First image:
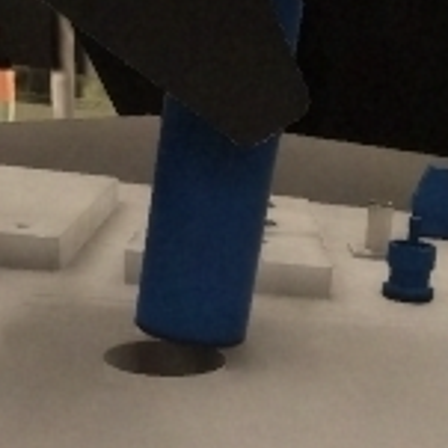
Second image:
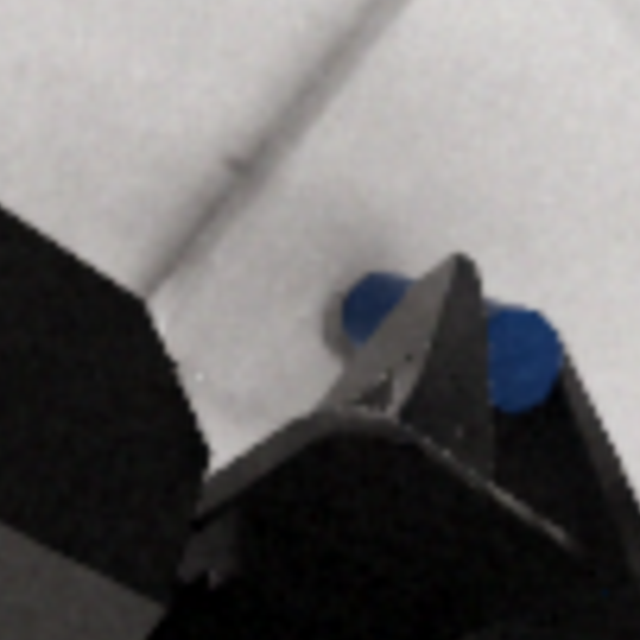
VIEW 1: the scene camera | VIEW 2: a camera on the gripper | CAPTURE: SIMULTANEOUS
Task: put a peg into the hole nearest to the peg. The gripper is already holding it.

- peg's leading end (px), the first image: (190, 333)
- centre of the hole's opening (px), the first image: (166, 356)
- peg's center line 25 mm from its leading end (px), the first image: (216, 164)
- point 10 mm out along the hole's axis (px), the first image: (166, 291)
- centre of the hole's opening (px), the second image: (364, 323)
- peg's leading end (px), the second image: (379, 312)
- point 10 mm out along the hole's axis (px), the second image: (383, 338)
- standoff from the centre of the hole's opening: 3.7 mm
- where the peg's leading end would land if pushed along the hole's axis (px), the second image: (372, 307)
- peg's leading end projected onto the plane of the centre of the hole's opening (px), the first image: (190, 356)
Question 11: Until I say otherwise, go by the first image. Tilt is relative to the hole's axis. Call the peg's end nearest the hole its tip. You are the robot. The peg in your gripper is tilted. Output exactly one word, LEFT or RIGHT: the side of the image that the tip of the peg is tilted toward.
LEFT
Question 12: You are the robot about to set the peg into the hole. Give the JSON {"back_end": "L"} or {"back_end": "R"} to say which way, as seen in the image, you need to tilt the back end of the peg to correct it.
{"back_end": "L"}
